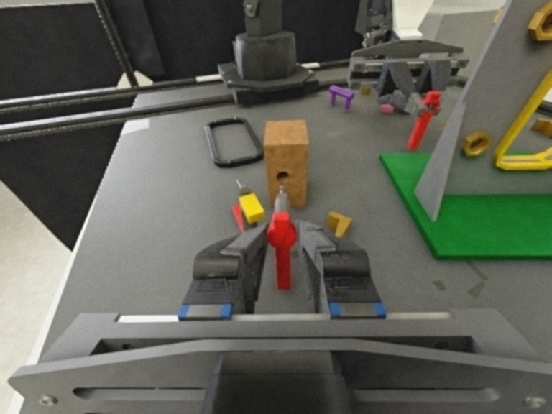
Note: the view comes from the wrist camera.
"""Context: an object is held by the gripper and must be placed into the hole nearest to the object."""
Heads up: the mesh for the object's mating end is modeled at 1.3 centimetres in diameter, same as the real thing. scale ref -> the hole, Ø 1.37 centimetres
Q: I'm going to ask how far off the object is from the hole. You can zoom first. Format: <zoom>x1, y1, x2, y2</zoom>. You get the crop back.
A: <zoom>230, 150, 330, 250</zoom>
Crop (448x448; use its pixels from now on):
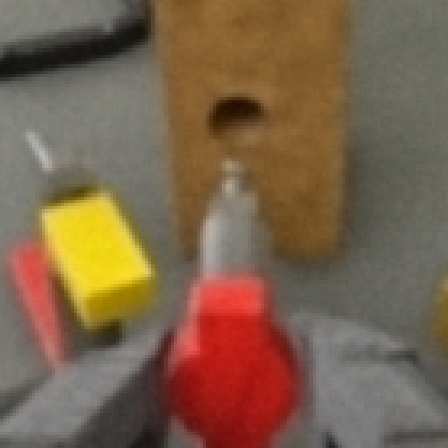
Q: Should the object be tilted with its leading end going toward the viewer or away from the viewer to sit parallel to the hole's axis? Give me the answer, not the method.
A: Toward
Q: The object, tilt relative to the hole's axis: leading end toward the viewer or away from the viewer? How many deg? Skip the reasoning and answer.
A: 12 degrees away
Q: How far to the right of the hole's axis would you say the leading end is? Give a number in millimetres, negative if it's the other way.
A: -0.5
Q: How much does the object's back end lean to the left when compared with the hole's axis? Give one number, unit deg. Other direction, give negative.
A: 0
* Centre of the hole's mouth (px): [238, 121]
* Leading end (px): [235, 176]
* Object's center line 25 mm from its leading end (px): [234, 235]
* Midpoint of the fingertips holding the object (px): [232, 351]
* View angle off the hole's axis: 36 degrees
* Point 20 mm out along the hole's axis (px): [238, 177]
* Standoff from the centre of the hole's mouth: 17.2 mm
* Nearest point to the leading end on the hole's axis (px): [238, 169]
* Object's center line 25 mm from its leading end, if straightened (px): [235, 257]
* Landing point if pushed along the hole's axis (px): [235, 128]
